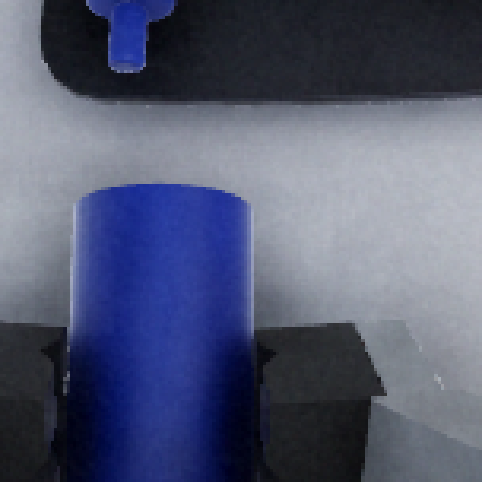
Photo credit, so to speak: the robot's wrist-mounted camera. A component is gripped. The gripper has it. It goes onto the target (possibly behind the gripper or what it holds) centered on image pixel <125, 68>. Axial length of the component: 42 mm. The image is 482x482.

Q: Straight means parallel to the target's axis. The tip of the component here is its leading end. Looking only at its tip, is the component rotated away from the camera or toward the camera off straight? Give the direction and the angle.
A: Away from the camera, 7°
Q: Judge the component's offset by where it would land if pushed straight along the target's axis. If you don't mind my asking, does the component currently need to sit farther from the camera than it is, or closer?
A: farther
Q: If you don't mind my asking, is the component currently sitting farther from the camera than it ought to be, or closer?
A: closer
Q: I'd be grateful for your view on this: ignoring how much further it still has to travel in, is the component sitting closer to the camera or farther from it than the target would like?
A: closer
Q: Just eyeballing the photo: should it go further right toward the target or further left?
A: It should go further left.
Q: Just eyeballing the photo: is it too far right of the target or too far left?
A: It's too far right.
